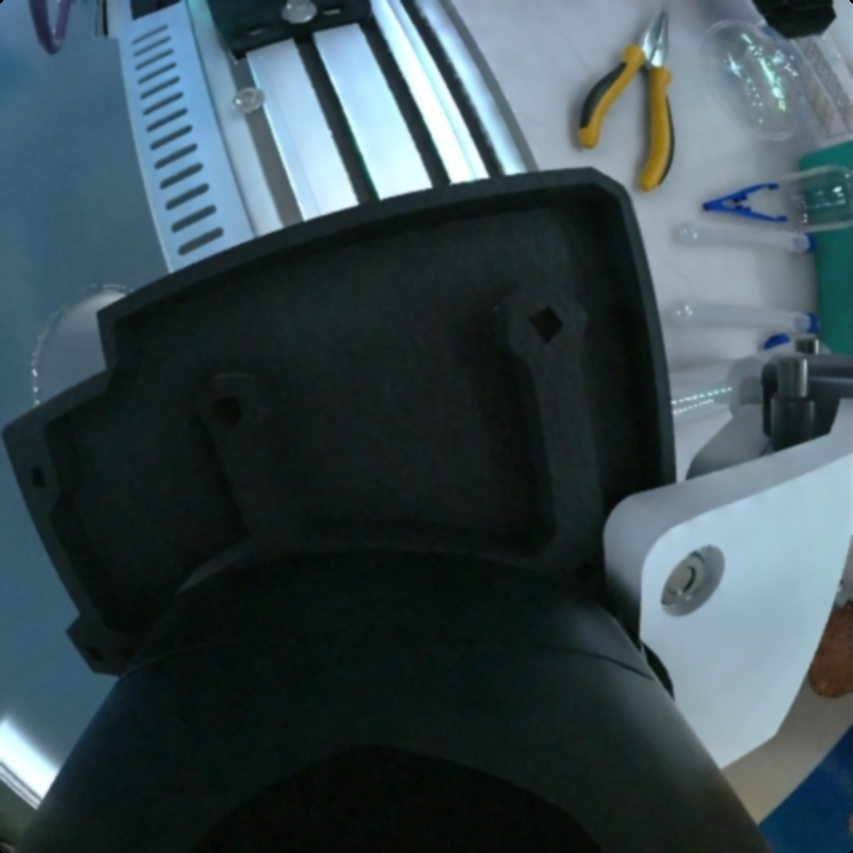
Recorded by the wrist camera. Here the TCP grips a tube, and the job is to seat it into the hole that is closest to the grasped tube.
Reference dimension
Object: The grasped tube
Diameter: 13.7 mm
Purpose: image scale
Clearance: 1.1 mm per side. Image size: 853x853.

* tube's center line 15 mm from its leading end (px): x=689, y=403
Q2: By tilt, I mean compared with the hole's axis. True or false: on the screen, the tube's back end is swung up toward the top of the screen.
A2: True
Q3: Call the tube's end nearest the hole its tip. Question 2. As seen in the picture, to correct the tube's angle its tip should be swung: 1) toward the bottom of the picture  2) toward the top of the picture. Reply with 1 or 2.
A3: 2
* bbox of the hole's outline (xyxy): [738, 375, 769, 416]
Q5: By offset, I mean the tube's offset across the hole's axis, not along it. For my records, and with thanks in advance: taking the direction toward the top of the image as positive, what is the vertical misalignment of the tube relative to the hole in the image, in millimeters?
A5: +5.3 mm
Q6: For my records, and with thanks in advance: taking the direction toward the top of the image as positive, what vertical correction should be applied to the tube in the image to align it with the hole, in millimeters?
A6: -5.3 mm
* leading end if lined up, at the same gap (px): x=725, y=408
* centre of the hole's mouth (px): x=753, y=396
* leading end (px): x=721, y=394
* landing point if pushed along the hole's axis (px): x=750, y=382
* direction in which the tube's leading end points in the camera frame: [0.97, -0.23, -0.07]
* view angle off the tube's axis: 53°
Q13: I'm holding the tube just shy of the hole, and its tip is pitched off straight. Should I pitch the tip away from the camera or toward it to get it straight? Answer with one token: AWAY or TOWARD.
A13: AWAY
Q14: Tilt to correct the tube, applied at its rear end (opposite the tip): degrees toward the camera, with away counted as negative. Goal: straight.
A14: 13°
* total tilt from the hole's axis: 13°
